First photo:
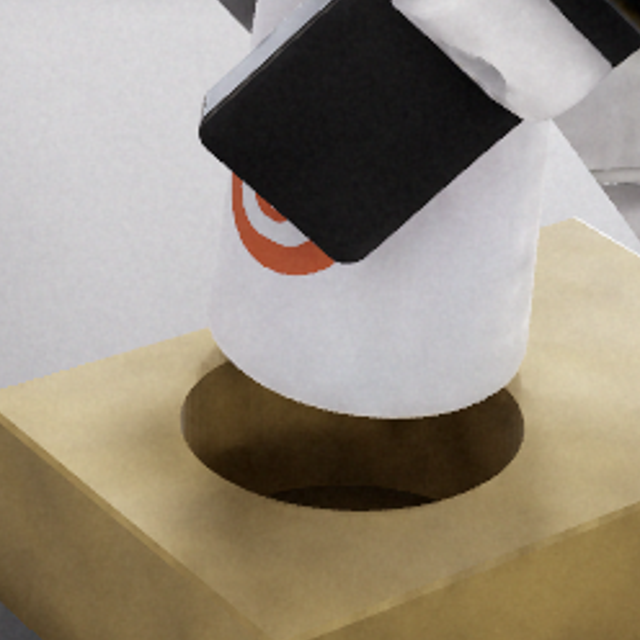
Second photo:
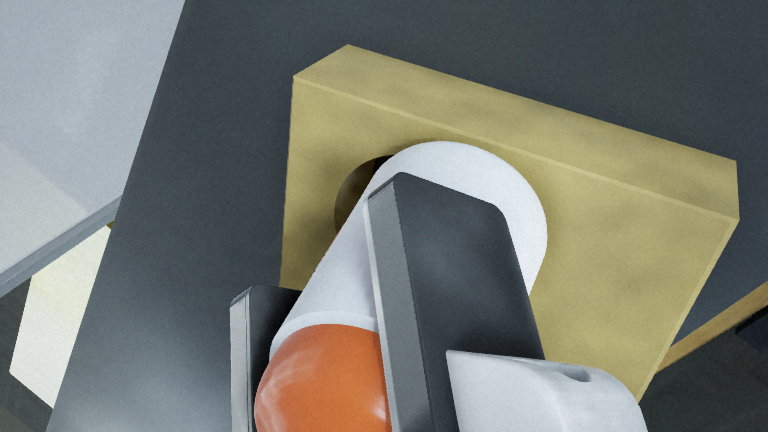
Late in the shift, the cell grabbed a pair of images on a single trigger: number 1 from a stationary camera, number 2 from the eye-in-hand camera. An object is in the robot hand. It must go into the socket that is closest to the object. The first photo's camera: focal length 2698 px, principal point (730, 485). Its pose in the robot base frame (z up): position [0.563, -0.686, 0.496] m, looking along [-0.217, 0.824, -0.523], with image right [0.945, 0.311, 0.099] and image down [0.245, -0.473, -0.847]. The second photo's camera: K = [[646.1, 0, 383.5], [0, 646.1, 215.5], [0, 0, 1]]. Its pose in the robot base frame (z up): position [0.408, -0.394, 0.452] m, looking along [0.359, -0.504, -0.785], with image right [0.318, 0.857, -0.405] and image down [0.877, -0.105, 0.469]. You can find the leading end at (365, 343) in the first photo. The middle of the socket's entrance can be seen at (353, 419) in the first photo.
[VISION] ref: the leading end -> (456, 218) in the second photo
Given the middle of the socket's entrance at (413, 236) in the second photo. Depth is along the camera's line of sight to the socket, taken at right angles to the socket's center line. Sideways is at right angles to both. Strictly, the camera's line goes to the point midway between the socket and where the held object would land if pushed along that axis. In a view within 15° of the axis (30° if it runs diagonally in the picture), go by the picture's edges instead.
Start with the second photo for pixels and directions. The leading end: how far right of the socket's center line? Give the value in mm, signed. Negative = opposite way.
4.9

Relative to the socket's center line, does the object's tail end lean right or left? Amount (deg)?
Right, 5 degrees

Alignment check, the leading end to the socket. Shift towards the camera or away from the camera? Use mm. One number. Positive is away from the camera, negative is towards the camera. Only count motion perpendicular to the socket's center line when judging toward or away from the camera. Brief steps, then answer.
The second photo: leading end at (456, 218), socket at (413, 236)
The first photo: leading end at (365, 343), socket at (353, 419)
Let g be the gap along the axis, d the offset away from the second photo's camera, and s the offset to the right in the second photo
s ≈ 4.9 mm
In the second photo it looks -7.7 mm out along the axis: 0.62 g + 0.79 d - 0.02 s = -7.7
In the first photo it looks 8.4 mm out along the axis: 0.86 g - 0.49 d + 0.16 s = 8.4
Solving: g = 2.3 mm, d = -11.5 mm
Answer: 11.5

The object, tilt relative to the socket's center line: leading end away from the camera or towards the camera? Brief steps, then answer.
Leading end at (456, 218)
50 mm back along its center line: (354, 424)
If it were straight, that would be at (334, 400)
The difference has a component of 9.0 px away from the camera
At about 4.68 px/mm, that's 9.0 / 4.68 = 1.9 mm
Its tail end leans asin(1.9 / 50) = 2° that way, so its leading end points towards the camera
Answer: Towards

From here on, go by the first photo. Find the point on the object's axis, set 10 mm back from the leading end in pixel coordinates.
(376, 264)

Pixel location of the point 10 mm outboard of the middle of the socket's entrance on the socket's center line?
(356, 338)

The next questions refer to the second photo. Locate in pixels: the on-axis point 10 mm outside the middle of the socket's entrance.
(394, 262)

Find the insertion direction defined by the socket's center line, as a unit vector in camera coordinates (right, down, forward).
[0.40, -0.47, 0.79]

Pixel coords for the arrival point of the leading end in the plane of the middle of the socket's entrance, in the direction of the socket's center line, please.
(460, 213)

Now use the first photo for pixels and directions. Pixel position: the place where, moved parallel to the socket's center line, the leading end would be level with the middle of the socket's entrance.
(365, 362)

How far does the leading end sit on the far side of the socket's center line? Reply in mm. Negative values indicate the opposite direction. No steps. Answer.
12.4

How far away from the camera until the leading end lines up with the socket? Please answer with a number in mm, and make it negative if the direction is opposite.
-12.4
